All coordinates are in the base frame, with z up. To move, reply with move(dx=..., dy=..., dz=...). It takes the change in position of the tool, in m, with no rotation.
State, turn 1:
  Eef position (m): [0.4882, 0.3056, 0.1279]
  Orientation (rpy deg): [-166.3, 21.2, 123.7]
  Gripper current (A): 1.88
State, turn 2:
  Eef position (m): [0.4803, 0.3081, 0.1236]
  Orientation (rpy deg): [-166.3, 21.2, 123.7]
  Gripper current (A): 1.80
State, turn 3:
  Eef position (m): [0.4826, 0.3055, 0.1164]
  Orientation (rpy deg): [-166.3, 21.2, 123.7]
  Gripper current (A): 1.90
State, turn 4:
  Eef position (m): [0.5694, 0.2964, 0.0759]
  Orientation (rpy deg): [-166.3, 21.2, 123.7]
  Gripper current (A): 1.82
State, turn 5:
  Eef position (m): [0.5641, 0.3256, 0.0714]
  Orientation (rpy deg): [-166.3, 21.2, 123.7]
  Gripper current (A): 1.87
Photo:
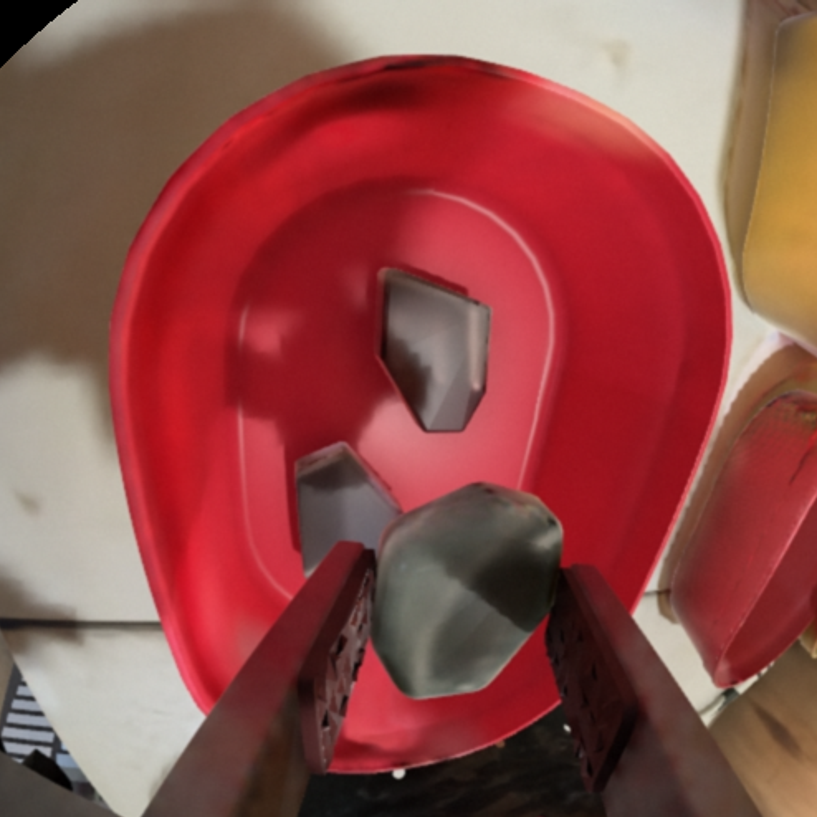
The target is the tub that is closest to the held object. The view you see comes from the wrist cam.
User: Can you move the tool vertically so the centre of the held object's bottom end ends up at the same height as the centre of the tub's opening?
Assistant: move(dx=0.0000, dy=0.0000, dz=-0.0067)

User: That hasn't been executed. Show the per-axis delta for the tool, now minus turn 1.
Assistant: [0.0759, 0.0200, -0.0565]

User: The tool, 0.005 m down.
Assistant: move(dx=0.0000, dy=0.0000, dz=-0.0050)
